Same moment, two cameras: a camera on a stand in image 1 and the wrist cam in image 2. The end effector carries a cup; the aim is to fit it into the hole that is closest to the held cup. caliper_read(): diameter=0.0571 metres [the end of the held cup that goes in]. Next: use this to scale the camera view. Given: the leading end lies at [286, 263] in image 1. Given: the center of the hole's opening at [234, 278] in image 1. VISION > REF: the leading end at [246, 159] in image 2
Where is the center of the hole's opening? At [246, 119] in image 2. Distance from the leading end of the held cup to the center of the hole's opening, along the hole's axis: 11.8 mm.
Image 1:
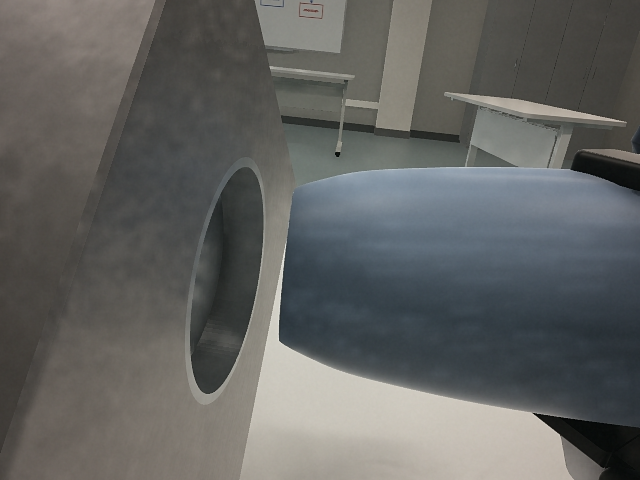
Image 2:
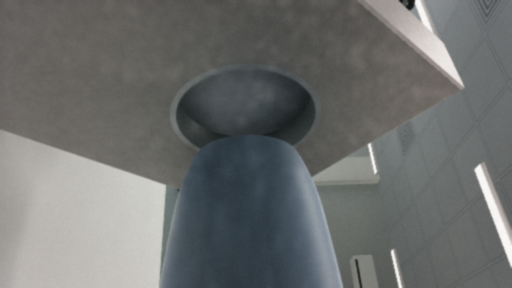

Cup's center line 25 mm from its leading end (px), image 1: [368, 271]
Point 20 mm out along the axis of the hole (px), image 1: [305, 289]
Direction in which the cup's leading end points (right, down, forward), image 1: [-0.99, -0.10, -0.03]
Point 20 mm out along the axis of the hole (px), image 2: [247, 156]
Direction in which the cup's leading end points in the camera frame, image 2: [-0.04, -0.88, 0.48]
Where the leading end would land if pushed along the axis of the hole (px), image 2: [246, 138]
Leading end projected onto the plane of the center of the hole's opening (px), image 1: [249, 258]

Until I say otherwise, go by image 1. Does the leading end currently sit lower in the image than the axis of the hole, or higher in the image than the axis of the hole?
Higher

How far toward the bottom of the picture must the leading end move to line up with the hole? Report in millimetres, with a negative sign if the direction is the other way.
+6.4

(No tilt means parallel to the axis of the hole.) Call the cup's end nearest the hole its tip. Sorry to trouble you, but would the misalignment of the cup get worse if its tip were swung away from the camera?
No

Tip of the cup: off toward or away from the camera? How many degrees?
Toward, 7°

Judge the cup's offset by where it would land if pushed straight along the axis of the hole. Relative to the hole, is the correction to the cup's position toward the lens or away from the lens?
Toward the lens

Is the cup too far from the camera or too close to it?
Too far from the camera, by 12.7 mm.

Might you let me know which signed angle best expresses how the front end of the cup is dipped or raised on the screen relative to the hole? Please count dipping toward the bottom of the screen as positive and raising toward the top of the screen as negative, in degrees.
+3°

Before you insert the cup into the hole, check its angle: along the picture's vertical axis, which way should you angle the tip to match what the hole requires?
Up
